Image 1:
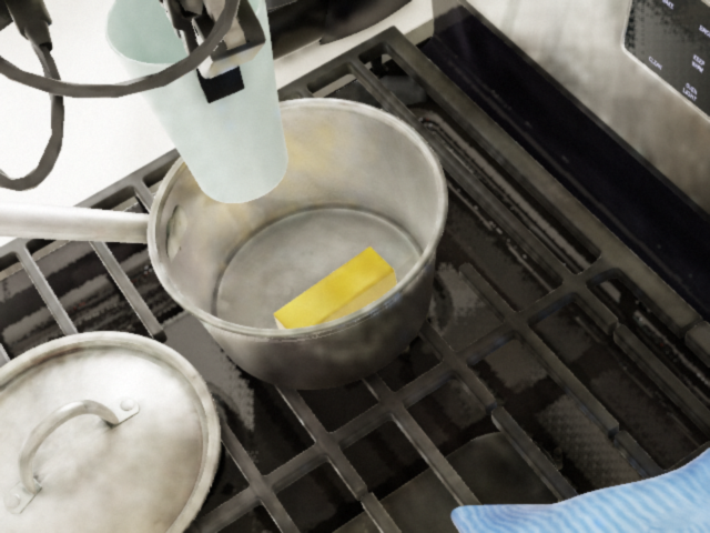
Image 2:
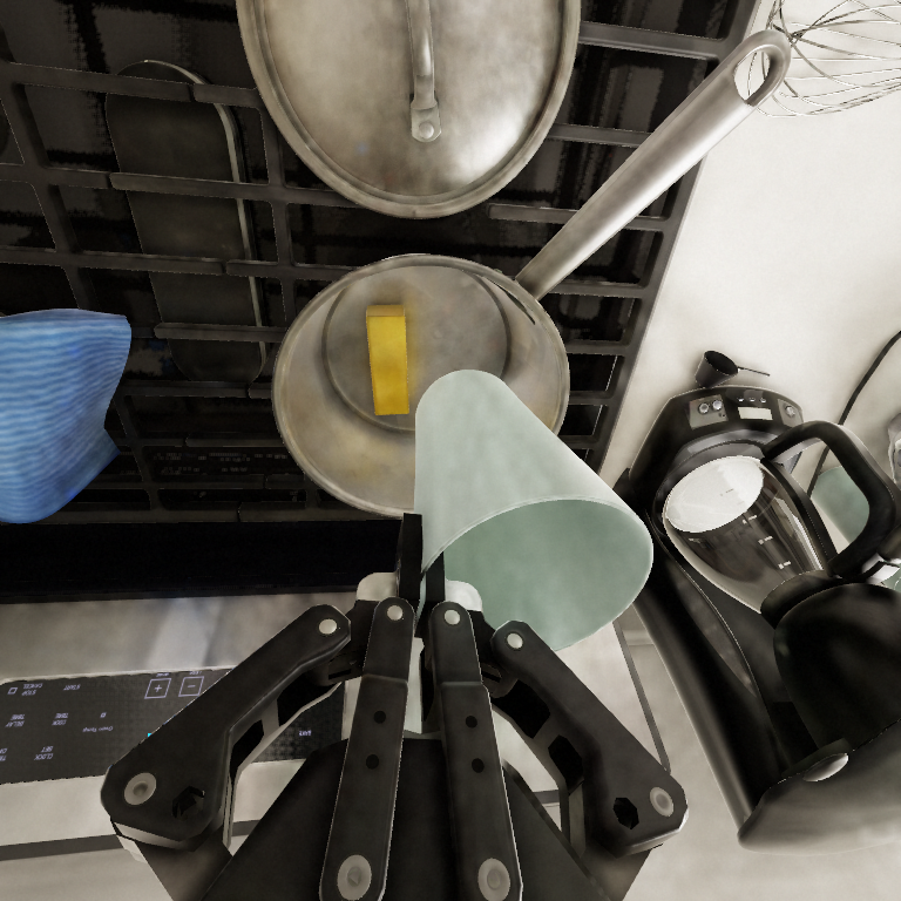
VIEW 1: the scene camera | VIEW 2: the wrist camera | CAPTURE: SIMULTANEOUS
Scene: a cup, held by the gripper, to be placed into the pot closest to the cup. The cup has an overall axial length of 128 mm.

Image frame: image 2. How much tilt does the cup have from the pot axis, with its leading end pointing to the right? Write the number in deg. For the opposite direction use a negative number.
-3.8
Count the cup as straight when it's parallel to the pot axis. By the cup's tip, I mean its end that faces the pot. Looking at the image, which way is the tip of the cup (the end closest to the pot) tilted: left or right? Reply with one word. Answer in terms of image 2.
left
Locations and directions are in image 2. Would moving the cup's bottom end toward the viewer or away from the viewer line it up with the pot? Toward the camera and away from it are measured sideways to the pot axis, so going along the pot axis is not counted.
Away
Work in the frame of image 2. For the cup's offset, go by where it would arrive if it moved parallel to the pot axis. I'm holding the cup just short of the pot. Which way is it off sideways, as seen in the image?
Right.
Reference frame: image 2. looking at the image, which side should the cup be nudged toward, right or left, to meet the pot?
left
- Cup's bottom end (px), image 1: (243, 170)
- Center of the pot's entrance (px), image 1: (295, 208)
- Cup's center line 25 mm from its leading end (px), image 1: (233, 142)
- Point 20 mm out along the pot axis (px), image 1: (289, 188)
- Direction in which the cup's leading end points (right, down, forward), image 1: [0.19, 0.62, 0.76]
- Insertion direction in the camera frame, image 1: [0.14, 0.58, 0.80]
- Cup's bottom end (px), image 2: (464, 413)
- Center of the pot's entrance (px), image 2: (426, 411)
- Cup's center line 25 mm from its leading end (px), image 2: (473, 436)
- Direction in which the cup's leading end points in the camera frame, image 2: [-0.17, -0.56, 0.81]
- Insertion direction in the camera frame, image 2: [-0.11, -0.57, 0.81]
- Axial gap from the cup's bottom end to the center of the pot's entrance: 34.5 mm
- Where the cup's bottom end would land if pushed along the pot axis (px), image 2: (457, 386)
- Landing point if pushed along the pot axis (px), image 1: (255, 205)
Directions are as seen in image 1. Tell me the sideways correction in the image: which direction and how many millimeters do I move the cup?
Right, 23.6 mm
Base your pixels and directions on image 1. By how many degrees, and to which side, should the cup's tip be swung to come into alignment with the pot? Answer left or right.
1.6 degrees, left
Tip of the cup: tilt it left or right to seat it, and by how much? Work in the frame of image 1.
Left by 1.6°
